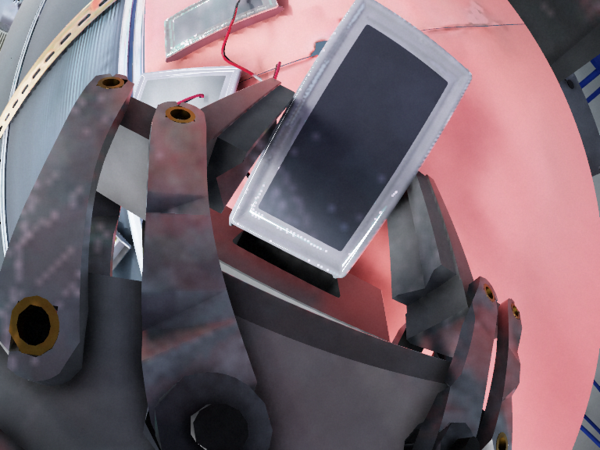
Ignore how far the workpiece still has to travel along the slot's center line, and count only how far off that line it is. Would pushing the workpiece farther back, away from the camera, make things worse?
No
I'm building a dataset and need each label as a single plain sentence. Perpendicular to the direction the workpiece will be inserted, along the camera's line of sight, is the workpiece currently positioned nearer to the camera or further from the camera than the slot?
It is positioned nearer to the camera.
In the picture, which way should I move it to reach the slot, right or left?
right
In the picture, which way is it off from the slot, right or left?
left
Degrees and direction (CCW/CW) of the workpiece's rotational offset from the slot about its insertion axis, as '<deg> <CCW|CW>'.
3 CCW
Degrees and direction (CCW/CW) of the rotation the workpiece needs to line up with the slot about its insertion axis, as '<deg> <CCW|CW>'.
3 CW
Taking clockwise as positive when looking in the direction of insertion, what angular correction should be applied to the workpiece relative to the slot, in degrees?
3°
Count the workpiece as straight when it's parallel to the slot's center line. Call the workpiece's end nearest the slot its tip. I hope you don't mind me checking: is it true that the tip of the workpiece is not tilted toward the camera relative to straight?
No
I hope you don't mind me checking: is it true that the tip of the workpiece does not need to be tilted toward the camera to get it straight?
Yes
